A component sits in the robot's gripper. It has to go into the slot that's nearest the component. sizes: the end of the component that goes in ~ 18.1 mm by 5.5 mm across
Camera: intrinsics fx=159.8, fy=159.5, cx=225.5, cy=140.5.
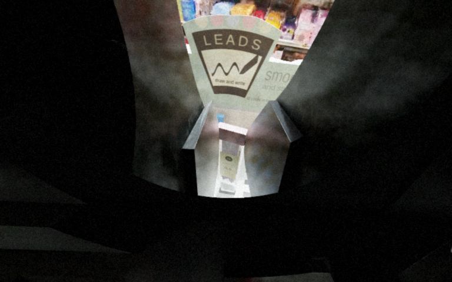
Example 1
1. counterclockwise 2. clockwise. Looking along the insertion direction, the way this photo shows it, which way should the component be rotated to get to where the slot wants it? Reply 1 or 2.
1
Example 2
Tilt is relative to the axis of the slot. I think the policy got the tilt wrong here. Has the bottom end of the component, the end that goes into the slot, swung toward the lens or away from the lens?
toward
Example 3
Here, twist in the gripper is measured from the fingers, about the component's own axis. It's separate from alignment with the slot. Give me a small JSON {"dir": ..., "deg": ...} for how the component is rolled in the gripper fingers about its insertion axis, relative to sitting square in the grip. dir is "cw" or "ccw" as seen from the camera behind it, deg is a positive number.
{"dir": "cw", "deg": 17}
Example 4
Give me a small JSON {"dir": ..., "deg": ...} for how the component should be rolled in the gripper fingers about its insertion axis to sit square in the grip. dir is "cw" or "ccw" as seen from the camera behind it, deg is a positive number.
{"dir": "ccw", "deg": 17}
